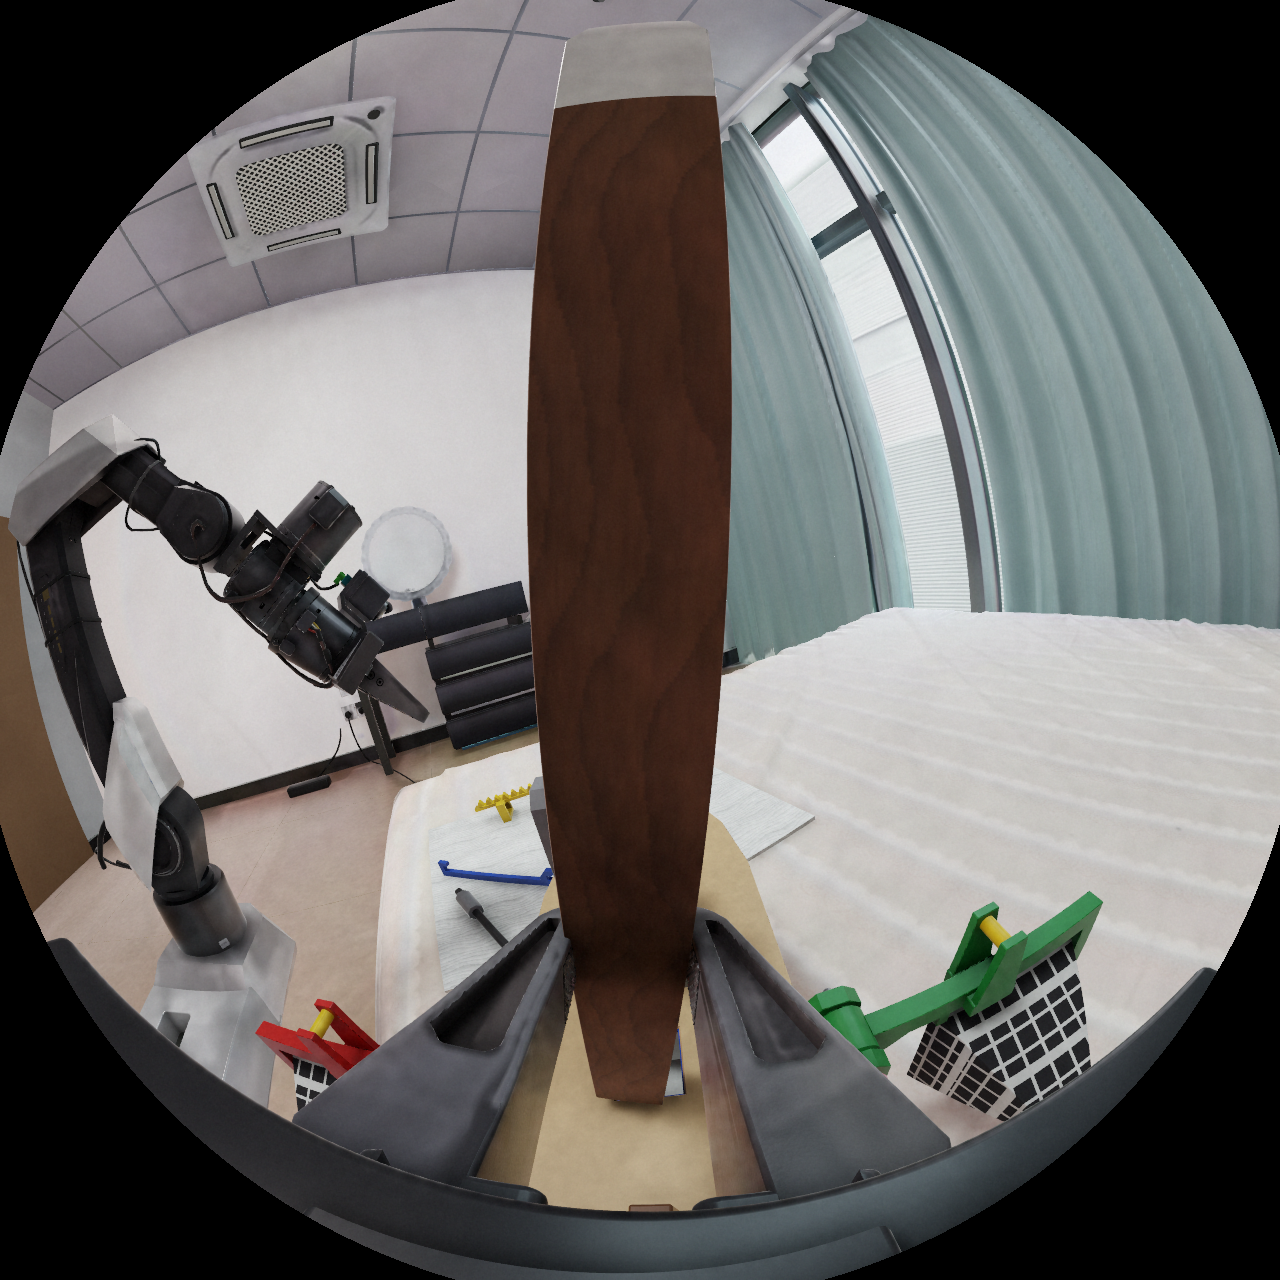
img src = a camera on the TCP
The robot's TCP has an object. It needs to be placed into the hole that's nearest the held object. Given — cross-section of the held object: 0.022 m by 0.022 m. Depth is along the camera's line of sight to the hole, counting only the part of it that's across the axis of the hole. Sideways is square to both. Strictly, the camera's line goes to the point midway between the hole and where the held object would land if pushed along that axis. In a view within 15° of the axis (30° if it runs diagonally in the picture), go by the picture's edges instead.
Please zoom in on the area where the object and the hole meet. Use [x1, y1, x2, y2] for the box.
[510, 920, 780, 1190]
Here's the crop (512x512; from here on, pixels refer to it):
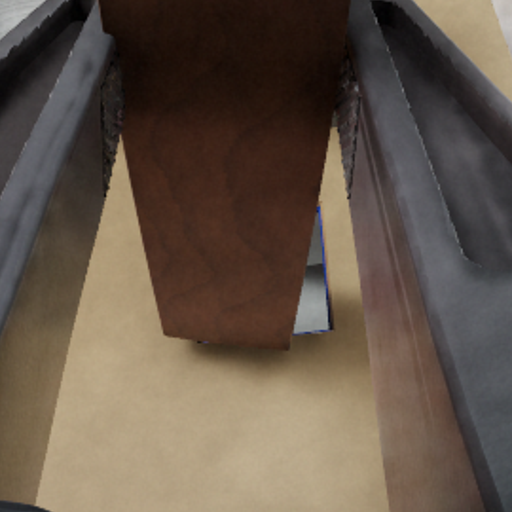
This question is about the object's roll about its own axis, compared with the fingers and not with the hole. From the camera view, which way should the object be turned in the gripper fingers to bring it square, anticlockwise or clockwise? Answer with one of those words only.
anticlockwise
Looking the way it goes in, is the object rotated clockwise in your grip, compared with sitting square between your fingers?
Yes
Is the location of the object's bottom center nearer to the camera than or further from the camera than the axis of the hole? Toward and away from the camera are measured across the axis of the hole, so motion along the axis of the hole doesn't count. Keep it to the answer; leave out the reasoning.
nearer
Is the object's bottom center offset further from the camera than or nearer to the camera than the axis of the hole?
nearer
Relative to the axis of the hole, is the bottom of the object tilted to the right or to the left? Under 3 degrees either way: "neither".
left
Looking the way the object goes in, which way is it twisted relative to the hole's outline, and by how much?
Clockwise, 8°
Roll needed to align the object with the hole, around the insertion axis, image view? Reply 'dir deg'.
ccw 8
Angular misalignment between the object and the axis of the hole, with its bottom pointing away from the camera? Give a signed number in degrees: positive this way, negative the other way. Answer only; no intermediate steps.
12
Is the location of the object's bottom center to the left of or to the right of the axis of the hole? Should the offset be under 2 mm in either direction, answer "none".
left
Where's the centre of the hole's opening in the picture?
[263, 271]
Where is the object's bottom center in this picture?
[234, 296]
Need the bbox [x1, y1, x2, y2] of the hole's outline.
[198, 202, 332, 342]
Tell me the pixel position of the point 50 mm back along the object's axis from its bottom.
[235, 193]
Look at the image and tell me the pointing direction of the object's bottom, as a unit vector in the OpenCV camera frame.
[-0.01, 0.96, 0.29]
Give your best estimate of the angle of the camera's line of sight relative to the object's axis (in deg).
19 degrees
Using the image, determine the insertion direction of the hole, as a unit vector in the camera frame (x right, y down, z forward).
[0.21, 0.96, 0.16]
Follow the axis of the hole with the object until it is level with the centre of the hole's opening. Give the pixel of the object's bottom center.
[239, 305]
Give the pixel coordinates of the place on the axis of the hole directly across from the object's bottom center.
[258, 262]
